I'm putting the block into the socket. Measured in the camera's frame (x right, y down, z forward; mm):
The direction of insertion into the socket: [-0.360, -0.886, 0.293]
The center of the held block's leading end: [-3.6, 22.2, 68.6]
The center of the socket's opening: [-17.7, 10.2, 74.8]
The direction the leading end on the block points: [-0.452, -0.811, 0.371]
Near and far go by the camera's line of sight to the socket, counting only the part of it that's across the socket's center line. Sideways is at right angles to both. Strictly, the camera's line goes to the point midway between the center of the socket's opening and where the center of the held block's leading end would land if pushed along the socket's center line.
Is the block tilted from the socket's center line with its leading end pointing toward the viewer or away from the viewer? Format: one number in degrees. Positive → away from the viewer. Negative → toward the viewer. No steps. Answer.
6.2
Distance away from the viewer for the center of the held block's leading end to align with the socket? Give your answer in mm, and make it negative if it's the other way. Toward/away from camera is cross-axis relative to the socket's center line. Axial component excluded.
3.0
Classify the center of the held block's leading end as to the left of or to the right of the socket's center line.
right
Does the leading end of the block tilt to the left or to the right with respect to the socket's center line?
left
